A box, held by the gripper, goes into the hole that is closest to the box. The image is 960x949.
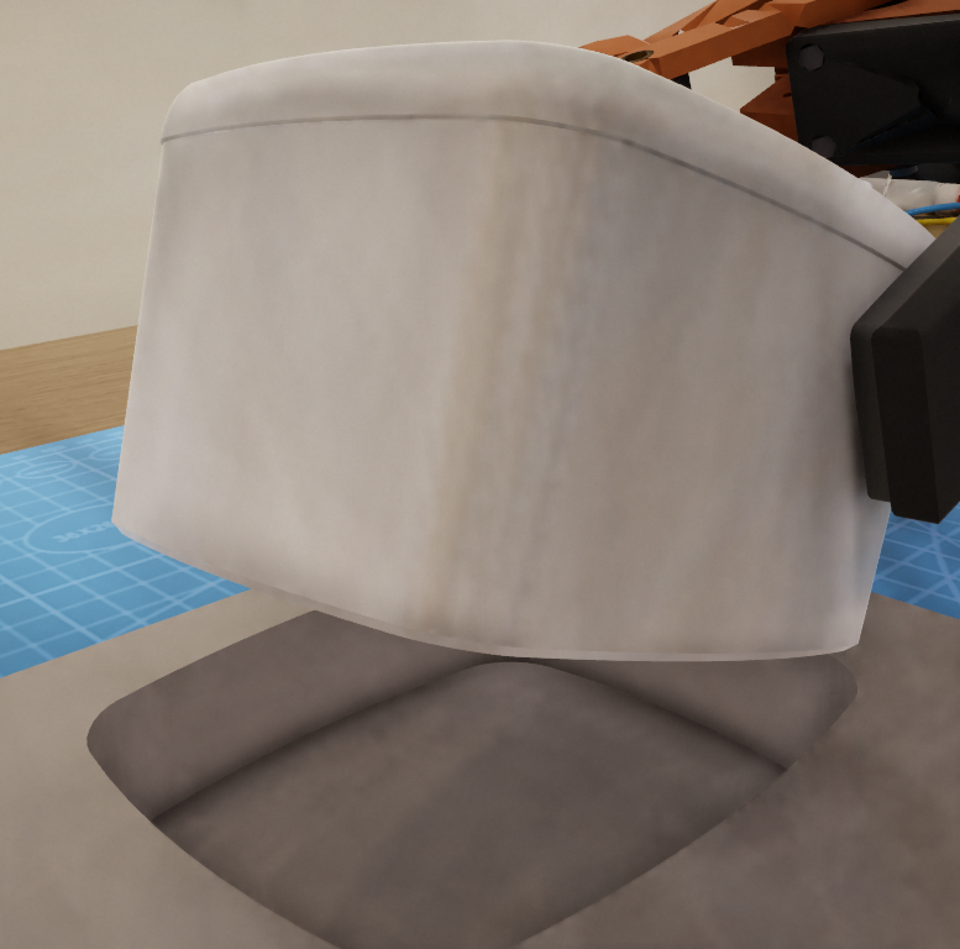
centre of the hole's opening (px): [481, 699]
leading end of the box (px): [496, 589]
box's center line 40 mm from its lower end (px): [564, 230]
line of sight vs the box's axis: 82.8°
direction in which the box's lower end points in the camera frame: [-0.18, 0.98, 0.06]
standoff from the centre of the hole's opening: 14 mm
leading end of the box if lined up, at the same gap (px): [483, 591]
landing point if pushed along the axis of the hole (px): [493, 697]
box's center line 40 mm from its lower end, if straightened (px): [505, 224]
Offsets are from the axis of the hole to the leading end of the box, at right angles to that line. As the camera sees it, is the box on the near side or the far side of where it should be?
the far side
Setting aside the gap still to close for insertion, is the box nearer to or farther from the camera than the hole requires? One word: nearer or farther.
farther
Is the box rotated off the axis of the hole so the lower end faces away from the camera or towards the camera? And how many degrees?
towards, 17.2°
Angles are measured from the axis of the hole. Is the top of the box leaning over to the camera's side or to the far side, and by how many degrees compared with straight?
To the far side, 17.2 degrees.
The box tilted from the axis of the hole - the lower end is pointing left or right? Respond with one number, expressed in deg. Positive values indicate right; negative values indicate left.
-9.2
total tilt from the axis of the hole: 19.4°
